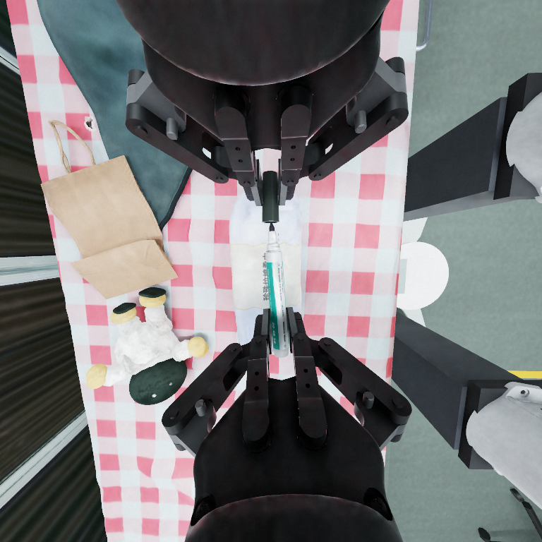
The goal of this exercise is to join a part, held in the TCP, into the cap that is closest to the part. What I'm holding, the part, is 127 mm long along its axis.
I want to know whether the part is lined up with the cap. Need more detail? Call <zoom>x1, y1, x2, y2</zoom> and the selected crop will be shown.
<zoom>220, 170, 320, 270</zoom>
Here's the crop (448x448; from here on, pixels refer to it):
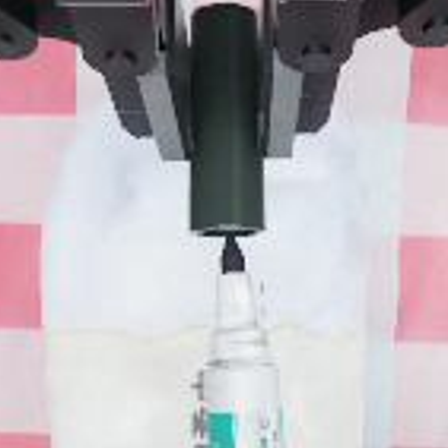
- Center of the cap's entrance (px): (227, 233)
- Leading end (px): (230, 237)
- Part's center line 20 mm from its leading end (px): (238, 335)
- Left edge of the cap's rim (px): (197, 233)
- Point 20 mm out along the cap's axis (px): (229, 329)
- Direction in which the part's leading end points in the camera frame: [-0.08, -0.99, -0.10]
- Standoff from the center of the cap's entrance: 1.5 mm
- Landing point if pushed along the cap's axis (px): (230, 230)
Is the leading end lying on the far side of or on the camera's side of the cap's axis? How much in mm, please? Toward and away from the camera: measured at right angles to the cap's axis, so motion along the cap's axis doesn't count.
Unclear from this view: somewhere between 8.0 mm to the camera's side and 14.0 mm to the far side. I'd look again from closer, or from another side.
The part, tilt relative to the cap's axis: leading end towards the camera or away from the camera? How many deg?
1.9° away
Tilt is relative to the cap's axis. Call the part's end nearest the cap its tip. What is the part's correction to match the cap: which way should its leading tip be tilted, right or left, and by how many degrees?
Right, 3.6 degrees
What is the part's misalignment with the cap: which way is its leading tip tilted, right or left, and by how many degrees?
Left, 3.6 degrees
